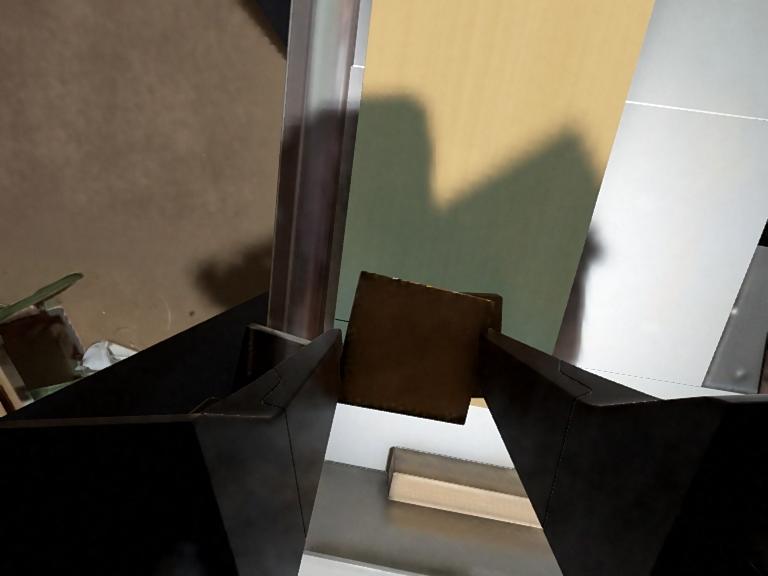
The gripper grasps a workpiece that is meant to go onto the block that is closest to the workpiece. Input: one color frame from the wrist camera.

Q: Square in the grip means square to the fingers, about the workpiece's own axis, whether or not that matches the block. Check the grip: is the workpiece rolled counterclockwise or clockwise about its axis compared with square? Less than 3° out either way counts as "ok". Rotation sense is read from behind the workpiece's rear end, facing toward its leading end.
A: Clockwise

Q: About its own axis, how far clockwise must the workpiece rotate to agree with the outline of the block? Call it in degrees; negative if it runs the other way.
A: -15

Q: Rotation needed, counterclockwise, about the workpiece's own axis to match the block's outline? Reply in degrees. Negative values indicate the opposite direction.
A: +15

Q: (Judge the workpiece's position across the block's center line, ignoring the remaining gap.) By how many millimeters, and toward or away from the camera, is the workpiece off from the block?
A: 8 mm toward the camera.

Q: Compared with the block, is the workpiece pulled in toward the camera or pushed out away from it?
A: Pulled in

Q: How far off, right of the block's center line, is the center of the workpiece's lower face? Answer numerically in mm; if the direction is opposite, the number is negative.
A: -14

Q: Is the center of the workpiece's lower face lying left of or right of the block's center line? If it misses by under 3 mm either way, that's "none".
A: Left

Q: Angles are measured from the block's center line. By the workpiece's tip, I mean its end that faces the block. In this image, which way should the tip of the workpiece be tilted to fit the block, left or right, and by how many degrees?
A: Right, 4 degrees

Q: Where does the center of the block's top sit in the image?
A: (442, 347)

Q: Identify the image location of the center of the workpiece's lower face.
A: (405, 340)

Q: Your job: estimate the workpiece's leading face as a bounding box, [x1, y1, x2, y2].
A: [334, 268, 484, 407]

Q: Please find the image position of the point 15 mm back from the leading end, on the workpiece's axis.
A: (409, 357)

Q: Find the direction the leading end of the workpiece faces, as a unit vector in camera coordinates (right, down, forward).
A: [0.00, -0.22, 0.98]

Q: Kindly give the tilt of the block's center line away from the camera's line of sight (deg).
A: 23°

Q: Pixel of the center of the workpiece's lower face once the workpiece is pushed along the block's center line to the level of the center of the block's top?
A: (405, 333)

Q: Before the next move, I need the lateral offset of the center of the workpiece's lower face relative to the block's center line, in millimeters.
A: 16 mm
